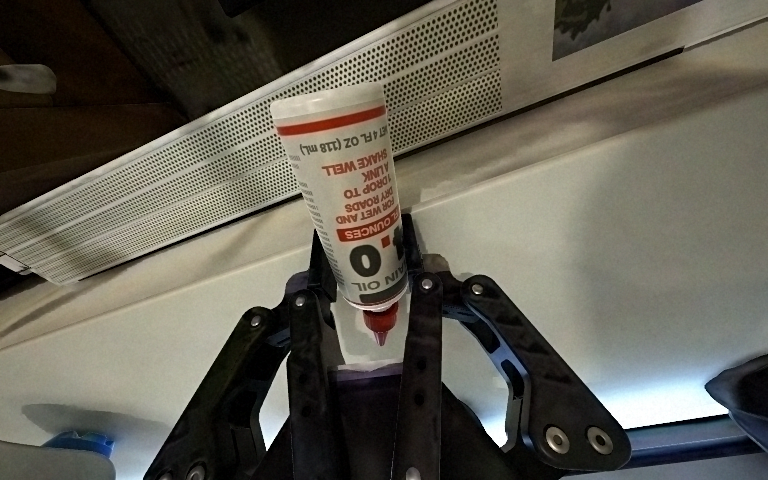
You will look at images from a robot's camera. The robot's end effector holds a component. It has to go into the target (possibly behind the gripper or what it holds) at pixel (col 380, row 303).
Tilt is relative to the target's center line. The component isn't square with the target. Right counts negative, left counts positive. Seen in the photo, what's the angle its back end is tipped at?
9°
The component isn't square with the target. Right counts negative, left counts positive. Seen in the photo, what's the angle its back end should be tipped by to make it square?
-9°
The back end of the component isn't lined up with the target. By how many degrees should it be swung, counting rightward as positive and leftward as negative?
+9°
